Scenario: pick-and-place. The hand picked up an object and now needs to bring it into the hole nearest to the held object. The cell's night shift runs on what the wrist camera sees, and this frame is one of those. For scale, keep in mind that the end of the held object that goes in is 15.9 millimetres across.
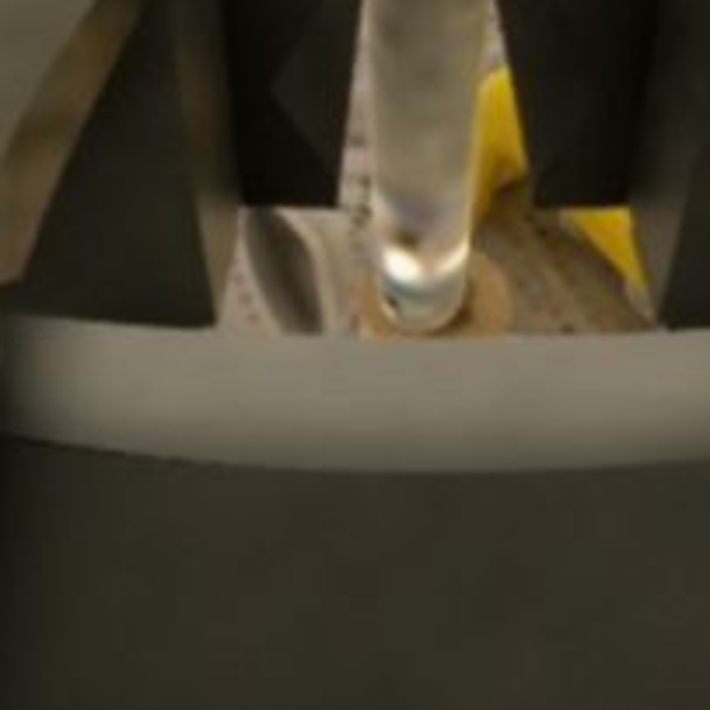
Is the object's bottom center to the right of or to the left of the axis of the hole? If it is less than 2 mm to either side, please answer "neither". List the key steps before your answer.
Bottom at [419, 305], hole at [435, 297]
Gap along the axis ≈ 2.0 mm
Pushed straight in, it lands at [419, 311]
Its miss has a component of 15.1 px to the left
Scale that way ≈ 5.27 px/mm
Offset = 15.1 / 5.27 = 2.9 mm
Answer: left
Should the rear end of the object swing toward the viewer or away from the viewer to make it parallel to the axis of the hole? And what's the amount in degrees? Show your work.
Bottom at [419, 305]
50 mm back along its center line: [424, 110]
If it were straight, that would be at [429, 109]
The difference has a component of 1.8 px toward the viewer
At about 4.59 px/mm, that's 1.8 / 4.59 = 0.4 mm
Its rear end leans asin(0.4 / 50) = 0° that way
Answer: 0 degrees
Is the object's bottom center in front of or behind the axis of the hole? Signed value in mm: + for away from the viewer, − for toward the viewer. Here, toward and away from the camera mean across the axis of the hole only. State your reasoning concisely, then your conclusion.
Bottom at [419, 305], hole at [435, 297]
Gap along the axis ≈ 2.0 mm
Pushed straight in, it lands at [419, 311]
Its miss has a component of 15.0 px toward the viewer
Scale that way ≈ 4.24 px/mm
Offset = 15.0 / 4.24 = 3.5 mm
Answer: -3.5
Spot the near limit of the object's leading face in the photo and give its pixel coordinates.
[417, 334]
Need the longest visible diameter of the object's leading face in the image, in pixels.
70
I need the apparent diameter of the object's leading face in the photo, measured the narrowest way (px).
57
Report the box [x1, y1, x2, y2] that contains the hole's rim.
[390, 262, 479, 334]
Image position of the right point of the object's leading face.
[455, 307]
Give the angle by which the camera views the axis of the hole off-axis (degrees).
36
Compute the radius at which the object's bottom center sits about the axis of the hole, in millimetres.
4.5
